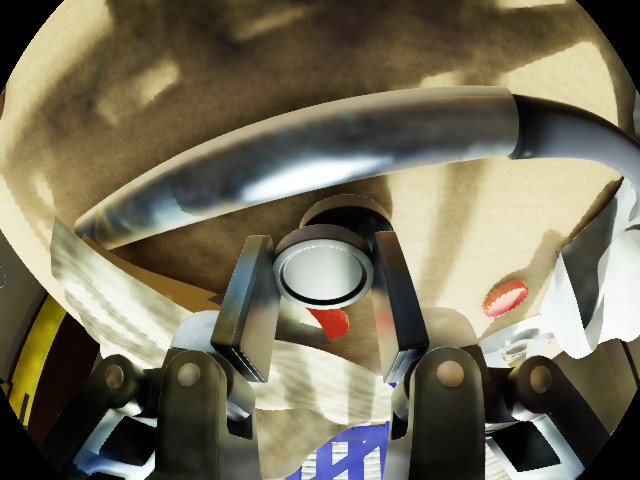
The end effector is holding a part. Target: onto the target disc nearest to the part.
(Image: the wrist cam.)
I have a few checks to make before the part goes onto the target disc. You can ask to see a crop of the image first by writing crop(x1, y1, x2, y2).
crop(210, 130, 440, 360)
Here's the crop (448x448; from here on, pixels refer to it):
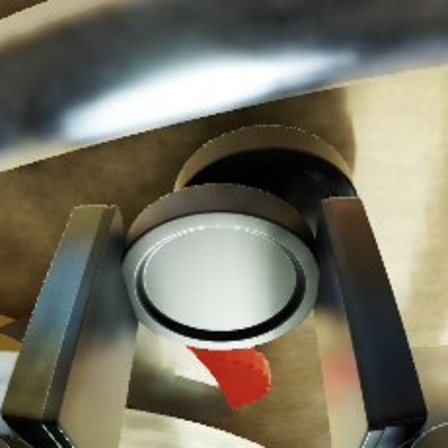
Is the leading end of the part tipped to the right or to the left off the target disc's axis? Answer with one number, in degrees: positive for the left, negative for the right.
0
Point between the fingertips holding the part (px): x=219, y=246
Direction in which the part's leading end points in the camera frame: [0.02, -0.62, 0.78]
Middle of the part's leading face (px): x=220, y=261
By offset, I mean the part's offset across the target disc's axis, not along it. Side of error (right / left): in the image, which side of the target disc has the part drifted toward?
Left
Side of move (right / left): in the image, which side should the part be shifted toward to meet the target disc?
Right
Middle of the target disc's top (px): x=266, y=227
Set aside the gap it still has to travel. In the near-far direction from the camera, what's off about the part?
It's too far from the camera.
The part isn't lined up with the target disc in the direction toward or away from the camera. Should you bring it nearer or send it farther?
Nearer
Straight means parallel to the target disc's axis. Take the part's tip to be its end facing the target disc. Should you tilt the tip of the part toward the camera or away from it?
toward
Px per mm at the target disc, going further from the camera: 4.3
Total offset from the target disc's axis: 9 mm
